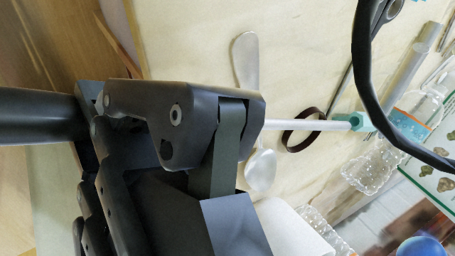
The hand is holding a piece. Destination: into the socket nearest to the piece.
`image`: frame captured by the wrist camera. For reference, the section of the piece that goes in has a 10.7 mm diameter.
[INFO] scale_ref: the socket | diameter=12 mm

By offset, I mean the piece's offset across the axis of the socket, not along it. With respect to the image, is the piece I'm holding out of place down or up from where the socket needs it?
down
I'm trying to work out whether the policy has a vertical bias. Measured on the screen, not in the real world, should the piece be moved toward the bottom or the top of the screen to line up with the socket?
Top
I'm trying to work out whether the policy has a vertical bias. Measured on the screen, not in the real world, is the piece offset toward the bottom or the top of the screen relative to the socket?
Bottom
